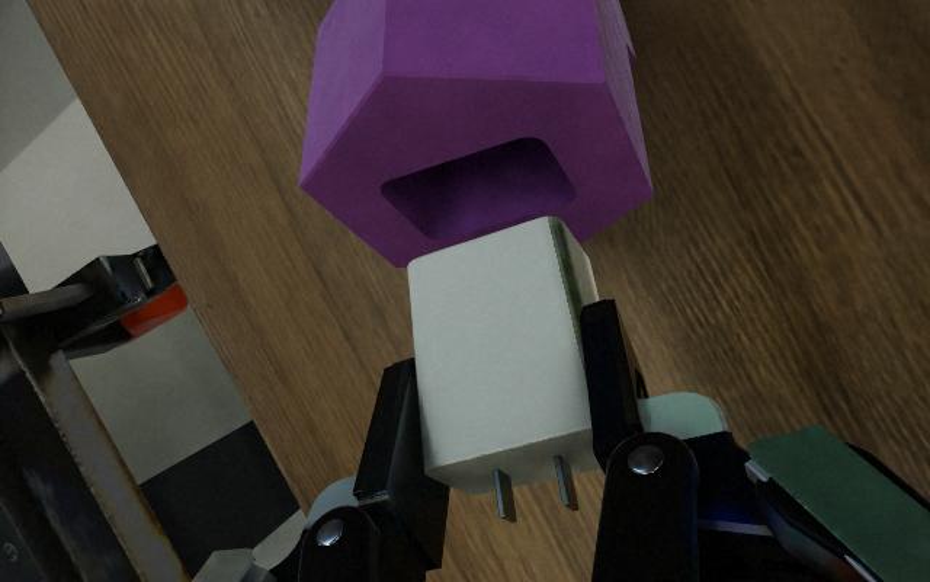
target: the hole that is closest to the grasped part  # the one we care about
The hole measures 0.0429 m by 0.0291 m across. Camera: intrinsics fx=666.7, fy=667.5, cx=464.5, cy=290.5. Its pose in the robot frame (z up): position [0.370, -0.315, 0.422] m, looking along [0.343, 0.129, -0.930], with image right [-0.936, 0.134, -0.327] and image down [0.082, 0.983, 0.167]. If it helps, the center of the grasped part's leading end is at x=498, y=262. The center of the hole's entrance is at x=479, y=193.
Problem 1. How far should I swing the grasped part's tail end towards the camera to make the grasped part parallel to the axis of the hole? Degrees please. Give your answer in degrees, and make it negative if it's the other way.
-5
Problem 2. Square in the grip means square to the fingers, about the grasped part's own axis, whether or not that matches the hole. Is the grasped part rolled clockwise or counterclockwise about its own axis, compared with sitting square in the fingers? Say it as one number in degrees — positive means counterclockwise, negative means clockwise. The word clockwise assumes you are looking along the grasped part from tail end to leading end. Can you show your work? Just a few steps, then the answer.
Across its leading end, its midline runs from x=426, y=288 to x=576, y=234
Square in the fingers, that would run from x=424, y=286 to x=577, y=236
So it's rolled about 2° counterclockwise
So: 2
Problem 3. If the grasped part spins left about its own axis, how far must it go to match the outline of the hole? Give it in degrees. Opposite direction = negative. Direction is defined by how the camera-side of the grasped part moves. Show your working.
Across its leading end, its midline runs from x=426, y=288 to x=576, y=234
Matched to the hole, that would run from x=426, y=288 to x=576, y=233
So it's rolled about 1° right
So: 1
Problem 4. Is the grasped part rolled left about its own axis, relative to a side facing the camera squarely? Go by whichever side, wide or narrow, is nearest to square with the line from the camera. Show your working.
Across its leading end, its midline runs from x=426, y=288 to x=576, y=234
Square to the camera, that would run from x=417, y=274 to x=580, y=249
So it's rolled about 18° left
So: Yes
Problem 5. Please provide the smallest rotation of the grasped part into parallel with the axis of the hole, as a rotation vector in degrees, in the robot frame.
[-4, 3, -5]
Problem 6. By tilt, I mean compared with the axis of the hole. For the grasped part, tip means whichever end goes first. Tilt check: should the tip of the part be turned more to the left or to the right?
right
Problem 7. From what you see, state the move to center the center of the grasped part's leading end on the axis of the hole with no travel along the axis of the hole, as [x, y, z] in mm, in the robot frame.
[3.9, 0.0, 0.8]
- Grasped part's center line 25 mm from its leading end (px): x=513, y=358
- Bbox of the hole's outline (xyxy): [372, 129, 581, 243]
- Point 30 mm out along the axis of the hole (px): x=482, y=302
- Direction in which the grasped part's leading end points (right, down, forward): [-0.10, -0.83, 0.55]
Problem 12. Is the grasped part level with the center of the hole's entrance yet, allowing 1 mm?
No
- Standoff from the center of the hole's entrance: 20.1 mm
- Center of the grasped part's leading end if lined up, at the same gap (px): x=481, y=264
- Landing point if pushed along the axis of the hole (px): x=495, y=191
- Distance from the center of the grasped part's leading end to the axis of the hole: 4.0 mm
